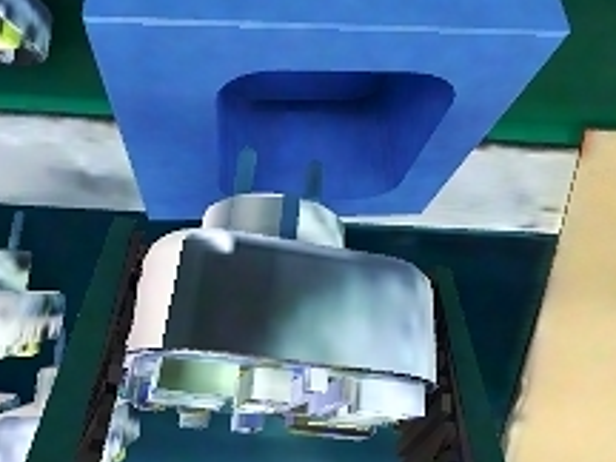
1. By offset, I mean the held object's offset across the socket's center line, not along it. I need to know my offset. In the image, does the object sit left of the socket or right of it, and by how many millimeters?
Left of it, 11.2 mm

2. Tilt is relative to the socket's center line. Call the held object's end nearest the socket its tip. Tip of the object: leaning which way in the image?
Right

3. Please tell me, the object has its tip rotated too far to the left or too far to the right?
Too far to the right.

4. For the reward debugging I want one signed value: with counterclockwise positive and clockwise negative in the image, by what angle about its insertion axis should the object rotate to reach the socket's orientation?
8.8°

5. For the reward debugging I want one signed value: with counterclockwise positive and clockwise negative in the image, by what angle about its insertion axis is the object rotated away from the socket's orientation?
-8.8°

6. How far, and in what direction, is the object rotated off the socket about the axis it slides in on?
8.8 degrees clockwise

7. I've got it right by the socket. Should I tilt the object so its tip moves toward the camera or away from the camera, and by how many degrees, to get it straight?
Tip toward the camera, 3.9°
